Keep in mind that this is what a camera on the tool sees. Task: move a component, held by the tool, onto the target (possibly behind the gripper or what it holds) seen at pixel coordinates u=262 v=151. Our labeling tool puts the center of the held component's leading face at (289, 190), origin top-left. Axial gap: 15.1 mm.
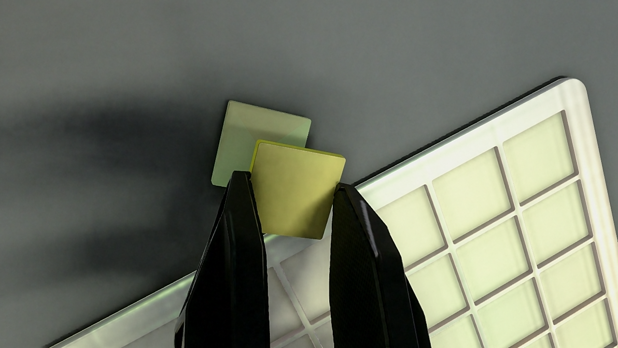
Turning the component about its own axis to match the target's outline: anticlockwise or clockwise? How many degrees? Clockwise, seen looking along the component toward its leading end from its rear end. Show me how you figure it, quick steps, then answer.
Across its leading end, its midline runs from (278, 230) to (301, 147)
Matched to the target, that would run from (278, 230) to (301, 147)
So it's rolled about 0°
=> 0°
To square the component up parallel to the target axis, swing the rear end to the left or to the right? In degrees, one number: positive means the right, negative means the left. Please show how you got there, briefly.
Leading end at (289, 190)
10 mm back along its center line: (299, 203)
If it were straight, that would be at (298, 200)
The difference has a component of 1.0 px to the right
At about 3.53 px/mm, that's 1.0 / 3.53 = 0.3 mm
Its rear end leans asin(0.3 / 10) = 2° that way, so its leading end points to the left
=> -2
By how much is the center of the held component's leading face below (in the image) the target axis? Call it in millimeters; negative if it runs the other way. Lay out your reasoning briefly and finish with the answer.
Leading end at (289, 190), target at (262, 151)
Gap along the axis ≈ 15.1 mm
Pushed straight on, it lands at (278, 176)
Its miss has a component of 26.1 px toward the bottom of the picture
Scale that way ≈ 3.05 px/mm
Offset = 26.1 / 3.05 = 8.6 mm
=> +8.6
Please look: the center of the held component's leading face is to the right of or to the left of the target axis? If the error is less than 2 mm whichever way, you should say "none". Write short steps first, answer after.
Leading end at (289, 190), target at (262, 151)
Gap along the axis ≈ 15.1 mm
Pushed straight on, it lands at (278, 176)
Its miss has a component of 15.5 px to the right
Scale that way ≈ 3.09 px/mm
Offset = 15.5 / 3.09 = 5.0 mm
=> Right
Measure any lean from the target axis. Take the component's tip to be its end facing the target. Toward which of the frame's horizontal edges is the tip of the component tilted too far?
Toward the top edge
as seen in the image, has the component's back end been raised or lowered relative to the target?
it's been lowered.
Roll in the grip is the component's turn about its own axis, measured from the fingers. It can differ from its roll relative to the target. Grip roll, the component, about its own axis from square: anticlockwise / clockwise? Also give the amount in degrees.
0°
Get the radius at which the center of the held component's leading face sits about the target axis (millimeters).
9.9 mm
